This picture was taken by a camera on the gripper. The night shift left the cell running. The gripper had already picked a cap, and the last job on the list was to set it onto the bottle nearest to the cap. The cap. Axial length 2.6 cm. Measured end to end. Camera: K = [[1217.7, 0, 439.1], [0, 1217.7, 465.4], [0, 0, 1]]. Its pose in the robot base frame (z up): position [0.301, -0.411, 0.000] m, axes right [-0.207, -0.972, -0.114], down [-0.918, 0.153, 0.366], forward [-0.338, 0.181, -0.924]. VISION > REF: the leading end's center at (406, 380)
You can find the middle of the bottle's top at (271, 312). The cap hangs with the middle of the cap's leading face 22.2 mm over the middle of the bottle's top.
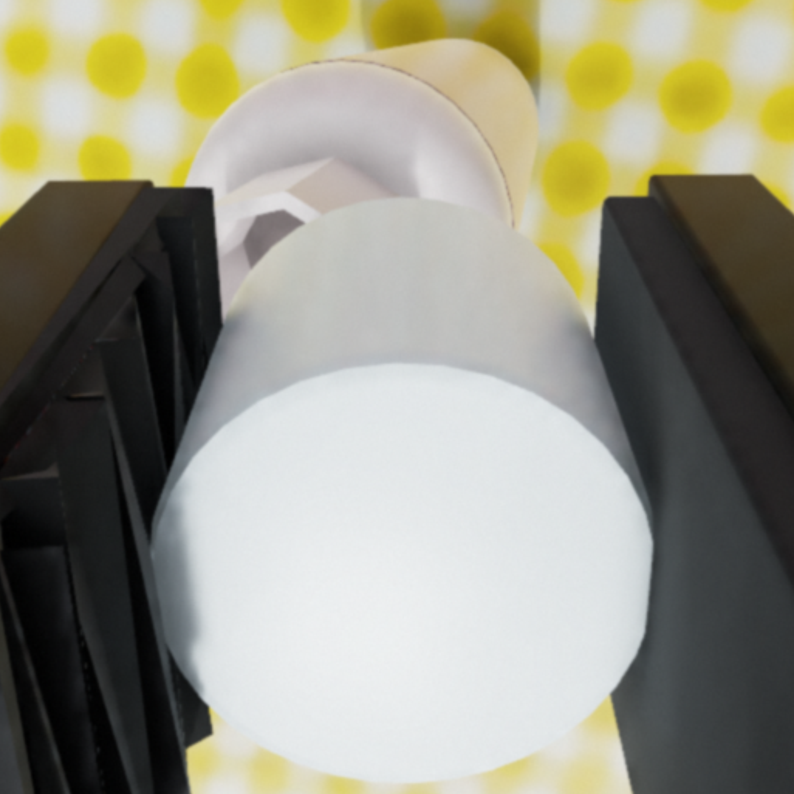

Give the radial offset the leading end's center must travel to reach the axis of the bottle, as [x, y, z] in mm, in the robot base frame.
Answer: [1.9, 14.9, 0.0]

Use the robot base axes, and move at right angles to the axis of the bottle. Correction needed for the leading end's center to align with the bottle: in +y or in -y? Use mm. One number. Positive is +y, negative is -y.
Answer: 14.9
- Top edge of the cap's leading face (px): (404, 195)

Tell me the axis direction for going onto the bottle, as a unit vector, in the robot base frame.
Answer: [0.00, 0.00, -1.00]

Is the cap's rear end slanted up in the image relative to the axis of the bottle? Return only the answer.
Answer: No

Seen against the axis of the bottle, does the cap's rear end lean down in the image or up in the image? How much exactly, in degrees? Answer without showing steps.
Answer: 7 deg down
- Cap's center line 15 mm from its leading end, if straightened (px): (369, 460)
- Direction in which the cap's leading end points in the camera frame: [-0.02, -0.48, 0.88]

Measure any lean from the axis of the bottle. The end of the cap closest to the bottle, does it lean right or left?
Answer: It leans left.

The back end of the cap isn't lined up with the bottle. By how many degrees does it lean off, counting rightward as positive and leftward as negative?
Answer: +8°

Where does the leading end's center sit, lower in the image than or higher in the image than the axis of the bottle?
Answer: Higher

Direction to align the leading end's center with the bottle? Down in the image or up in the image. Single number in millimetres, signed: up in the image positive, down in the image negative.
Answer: -1.3
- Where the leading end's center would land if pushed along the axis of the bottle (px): (442, 302)
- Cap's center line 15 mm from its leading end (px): (405, 488)
